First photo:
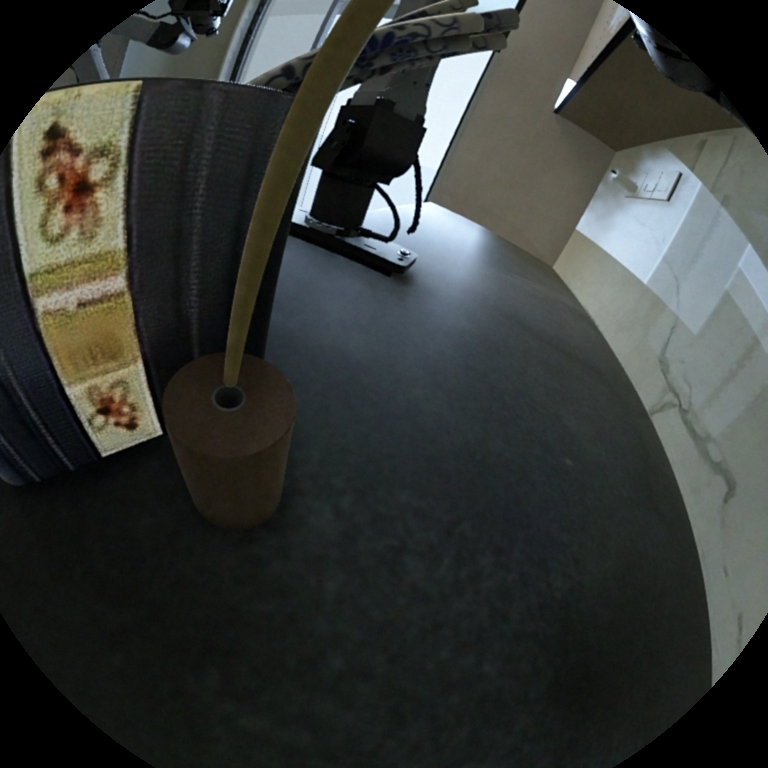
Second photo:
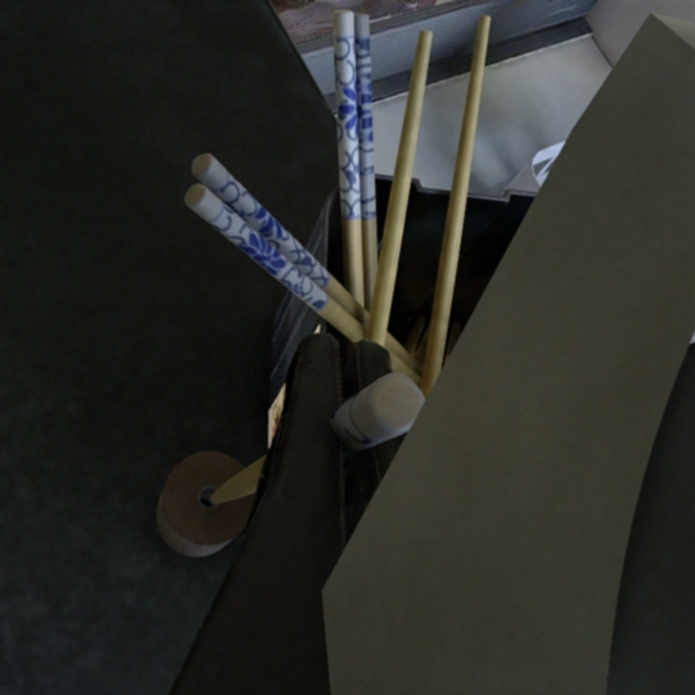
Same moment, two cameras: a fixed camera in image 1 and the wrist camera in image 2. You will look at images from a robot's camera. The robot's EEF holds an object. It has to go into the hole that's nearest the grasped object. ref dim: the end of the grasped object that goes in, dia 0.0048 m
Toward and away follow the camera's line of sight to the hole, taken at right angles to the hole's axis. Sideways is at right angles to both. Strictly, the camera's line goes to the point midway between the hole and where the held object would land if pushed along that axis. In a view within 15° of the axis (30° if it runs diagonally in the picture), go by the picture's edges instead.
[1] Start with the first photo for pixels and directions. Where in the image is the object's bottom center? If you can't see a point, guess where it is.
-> (229, 383)
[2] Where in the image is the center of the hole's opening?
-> (228, 397)
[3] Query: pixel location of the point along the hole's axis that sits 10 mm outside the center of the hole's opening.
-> (228, 369)
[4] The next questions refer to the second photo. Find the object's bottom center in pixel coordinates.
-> (214, 498)
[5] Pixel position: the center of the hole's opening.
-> (209, 497)
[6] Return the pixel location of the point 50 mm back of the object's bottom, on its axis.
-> (227, 492)
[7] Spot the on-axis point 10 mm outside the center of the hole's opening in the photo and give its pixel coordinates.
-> (212, 493)
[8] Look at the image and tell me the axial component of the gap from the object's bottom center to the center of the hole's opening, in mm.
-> 3 mm
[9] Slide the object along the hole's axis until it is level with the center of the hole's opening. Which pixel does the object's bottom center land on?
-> (213, 500)
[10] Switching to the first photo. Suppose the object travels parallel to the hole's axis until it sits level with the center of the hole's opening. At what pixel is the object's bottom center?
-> (230, 391)
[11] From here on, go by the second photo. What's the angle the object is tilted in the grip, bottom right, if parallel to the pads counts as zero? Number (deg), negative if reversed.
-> -0.1
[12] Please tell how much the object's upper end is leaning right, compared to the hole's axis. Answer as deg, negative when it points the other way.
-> -1.1
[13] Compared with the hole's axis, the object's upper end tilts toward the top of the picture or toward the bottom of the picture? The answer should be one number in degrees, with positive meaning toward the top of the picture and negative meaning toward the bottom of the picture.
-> -6.2
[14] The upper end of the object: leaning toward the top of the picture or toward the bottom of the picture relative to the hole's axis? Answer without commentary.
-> Down
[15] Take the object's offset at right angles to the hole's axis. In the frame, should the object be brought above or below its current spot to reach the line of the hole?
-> Above
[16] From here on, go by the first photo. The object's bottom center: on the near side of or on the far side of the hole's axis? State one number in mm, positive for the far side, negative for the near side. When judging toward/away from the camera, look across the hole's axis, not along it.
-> 2
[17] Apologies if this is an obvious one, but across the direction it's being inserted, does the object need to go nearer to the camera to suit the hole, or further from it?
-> nearer
